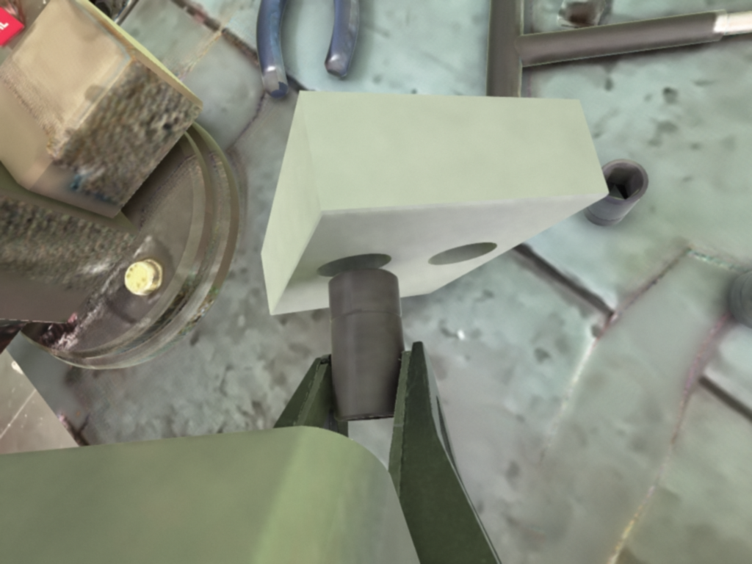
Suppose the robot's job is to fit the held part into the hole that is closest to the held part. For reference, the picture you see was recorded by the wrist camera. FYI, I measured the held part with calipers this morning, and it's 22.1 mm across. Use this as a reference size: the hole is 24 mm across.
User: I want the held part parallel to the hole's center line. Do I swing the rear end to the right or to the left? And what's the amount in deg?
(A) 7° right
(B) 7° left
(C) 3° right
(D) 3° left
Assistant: A

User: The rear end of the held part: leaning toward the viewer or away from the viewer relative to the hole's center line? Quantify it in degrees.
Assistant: 8° toward

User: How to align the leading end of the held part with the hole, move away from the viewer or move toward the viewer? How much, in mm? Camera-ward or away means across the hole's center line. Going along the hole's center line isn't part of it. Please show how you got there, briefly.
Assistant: Leading end at (363, 279), hole at (354, 265)
Gap along the axis ≈ 4.3 mm
Pushed straight in, it lands at (360, 266)
Its miss has a component of 1.8 px away from the viewer
Scale that way ≈ 0.76 px/mm
Offset = 1.8 / 0.76 = 2.4 mm
So: 2.4 mm toward
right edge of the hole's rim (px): (391, 258)
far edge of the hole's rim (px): (355, 274)
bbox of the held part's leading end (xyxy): [327, 266, 397, 290]
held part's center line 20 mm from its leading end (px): (367, 341)
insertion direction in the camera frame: [-0.19, -0.96, 0.20]
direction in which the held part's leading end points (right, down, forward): [-0.08, -0.94, 0.33]
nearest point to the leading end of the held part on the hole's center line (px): (356, 279)
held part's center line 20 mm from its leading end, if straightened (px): (375, 341)
